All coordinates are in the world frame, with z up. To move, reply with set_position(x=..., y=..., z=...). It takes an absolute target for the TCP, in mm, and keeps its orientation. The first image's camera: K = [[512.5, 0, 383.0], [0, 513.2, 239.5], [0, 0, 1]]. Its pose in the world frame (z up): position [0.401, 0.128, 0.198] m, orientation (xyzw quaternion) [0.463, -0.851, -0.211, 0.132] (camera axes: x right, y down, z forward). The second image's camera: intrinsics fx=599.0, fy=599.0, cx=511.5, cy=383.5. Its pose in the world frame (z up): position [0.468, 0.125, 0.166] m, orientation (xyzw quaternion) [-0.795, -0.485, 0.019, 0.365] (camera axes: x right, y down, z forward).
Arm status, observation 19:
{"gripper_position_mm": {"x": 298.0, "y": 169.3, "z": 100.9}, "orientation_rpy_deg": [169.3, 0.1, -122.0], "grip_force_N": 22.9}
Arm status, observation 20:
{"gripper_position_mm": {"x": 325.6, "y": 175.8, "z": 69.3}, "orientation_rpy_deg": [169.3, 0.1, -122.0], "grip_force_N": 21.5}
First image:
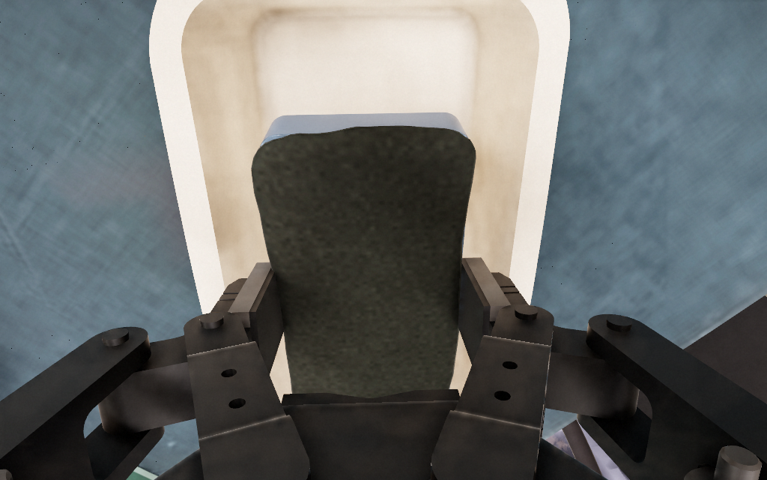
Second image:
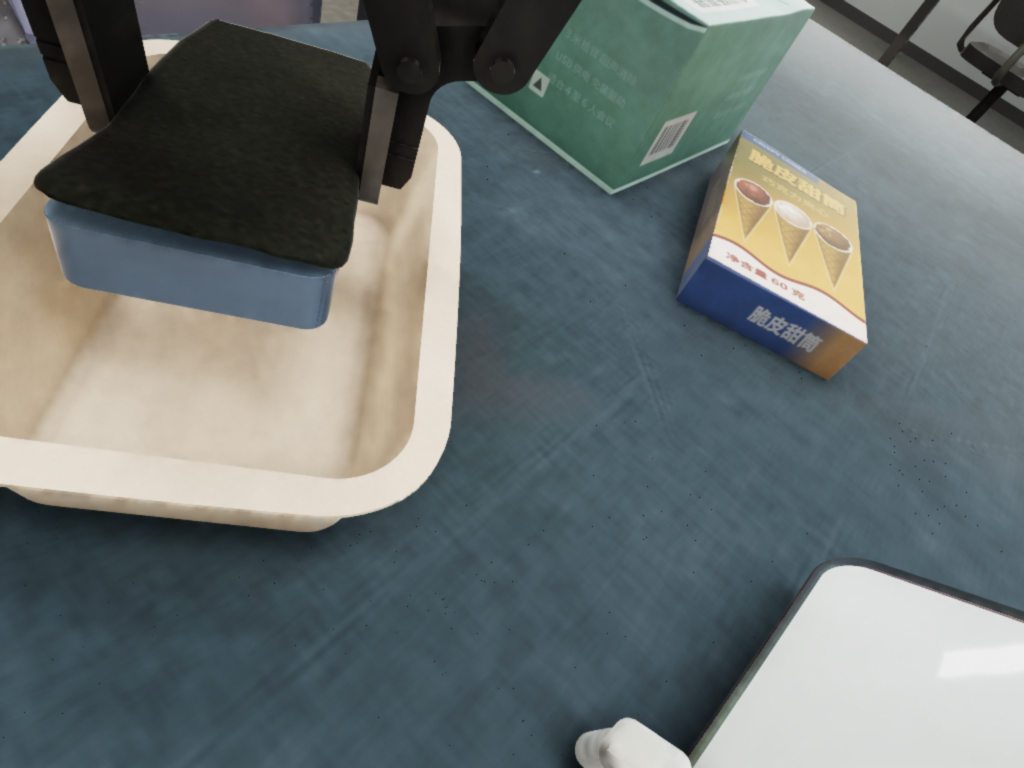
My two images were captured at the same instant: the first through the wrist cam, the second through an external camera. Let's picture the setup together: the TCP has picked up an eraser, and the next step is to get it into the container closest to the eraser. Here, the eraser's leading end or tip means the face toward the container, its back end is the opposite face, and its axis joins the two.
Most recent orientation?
[169.3, 0.1, -122.0]
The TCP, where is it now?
{"x": 325.6, "y": 175.8, "z": 69.3}
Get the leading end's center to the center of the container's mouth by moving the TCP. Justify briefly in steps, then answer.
Now at {"x": 325.6, "y": 175.8, "z": 69.3}
Move by {"x": 5.0, "y": -2.4, "z": -6.8}
x: 325.6 + 5.0 = 330.6
y: 175.8 - 2.4 = 173.4
z: 69.3 - 6.8 = 62.5
Final answer: set_position(x=330.6, y=173.4, z=62.5)
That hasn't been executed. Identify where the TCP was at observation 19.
{"x": 298.0, "y": 169.3, "z": 100.9}
